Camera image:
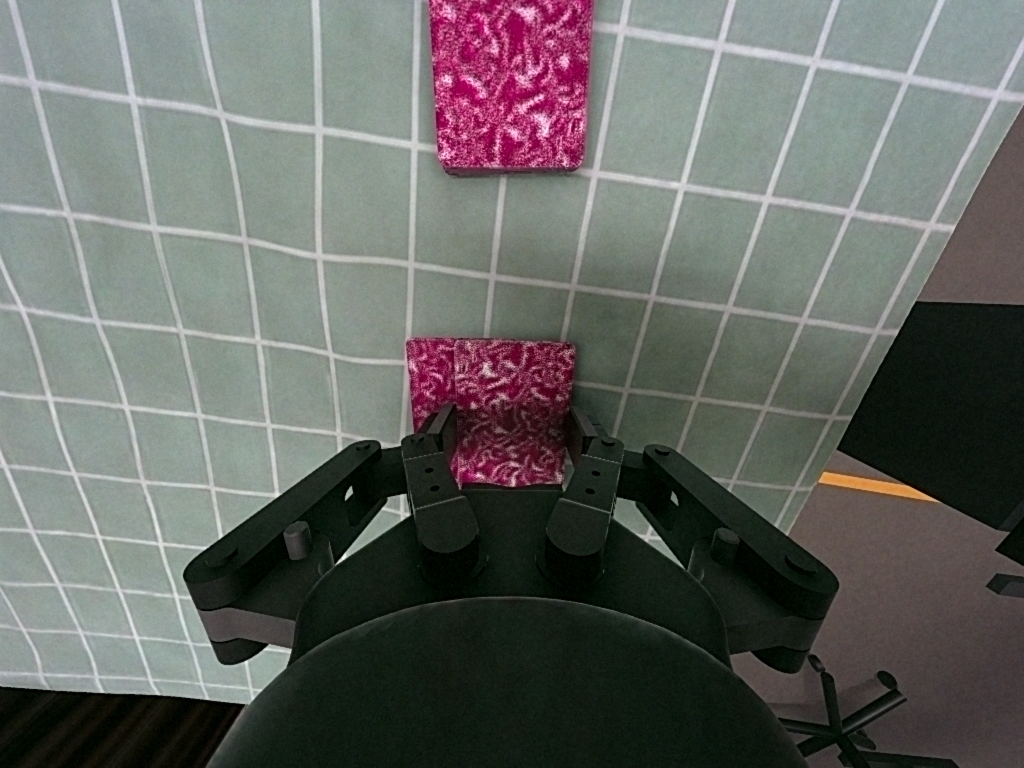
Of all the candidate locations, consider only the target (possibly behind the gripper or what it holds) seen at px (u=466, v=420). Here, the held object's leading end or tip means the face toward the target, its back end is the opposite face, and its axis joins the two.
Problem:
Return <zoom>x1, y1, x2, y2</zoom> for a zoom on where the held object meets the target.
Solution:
<zoom>300, 220, 670, 590</zoom>
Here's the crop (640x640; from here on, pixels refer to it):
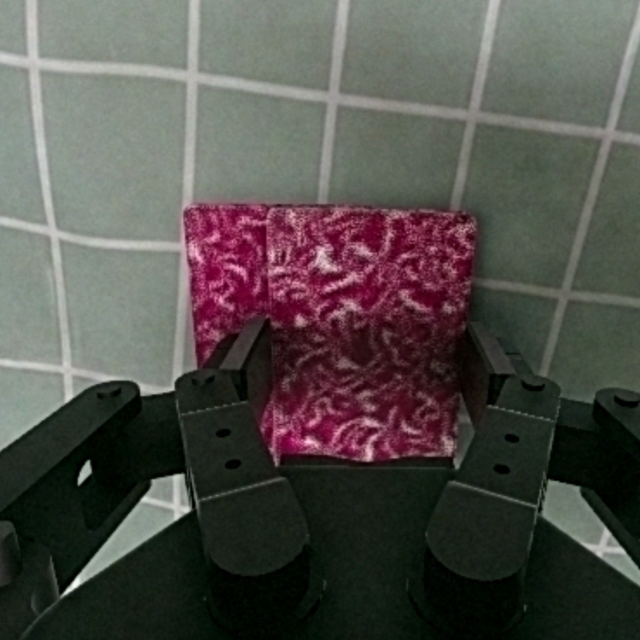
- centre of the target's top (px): [287, 346]
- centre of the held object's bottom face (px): [366, 351]
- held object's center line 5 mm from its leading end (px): [366, 359]
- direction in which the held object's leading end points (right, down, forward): [0.00, -0.29, 0.96]
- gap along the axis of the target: 4 mm
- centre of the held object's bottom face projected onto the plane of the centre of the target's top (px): [366, 347]

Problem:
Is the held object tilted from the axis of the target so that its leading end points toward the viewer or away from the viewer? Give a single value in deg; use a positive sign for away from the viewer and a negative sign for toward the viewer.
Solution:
1
